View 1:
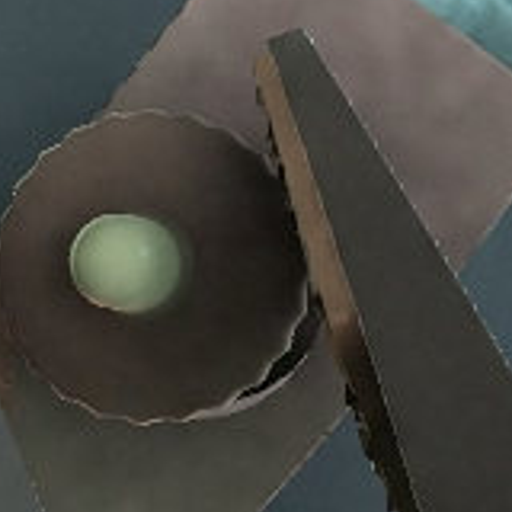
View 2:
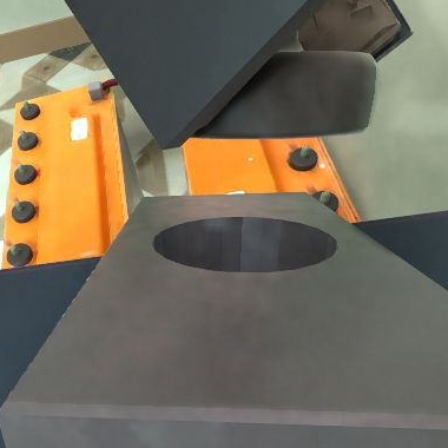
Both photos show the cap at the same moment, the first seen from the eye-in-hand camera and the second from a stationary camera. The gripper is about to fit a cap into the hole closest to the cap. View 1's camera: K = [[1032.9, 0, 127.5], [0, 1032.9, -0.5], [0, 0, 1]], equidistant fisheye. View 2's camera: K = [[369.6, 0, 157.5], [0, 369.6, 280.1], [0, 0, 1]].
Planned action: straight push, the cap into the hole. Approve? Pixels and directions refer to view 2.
No. Shift the cap 2.3 mm to the left and 1.7 mm away from the viewer. Then slide it straight in.
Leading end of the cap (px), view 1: (159, 268)
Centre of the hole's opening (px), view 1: (191, 287)
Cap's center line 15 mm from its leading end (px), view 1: (131, 263)
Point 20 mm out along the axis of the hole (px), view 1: (163, 291)
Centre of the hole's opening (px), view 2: (240, 238)
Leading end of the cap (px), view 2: (258, 130)
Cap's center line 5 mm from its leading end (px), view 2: (260, 99)
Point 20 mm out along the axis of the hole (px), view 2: (244, 135)
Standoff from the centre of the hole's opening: 20.8 mm
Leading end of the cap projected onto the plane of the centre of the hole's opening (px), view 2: (252, 241)
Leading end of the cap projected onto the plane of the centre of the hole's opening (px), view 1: (188, 266)
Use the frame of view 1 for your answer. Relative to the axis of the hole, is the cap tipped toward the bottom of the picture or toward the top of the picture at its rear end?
Up
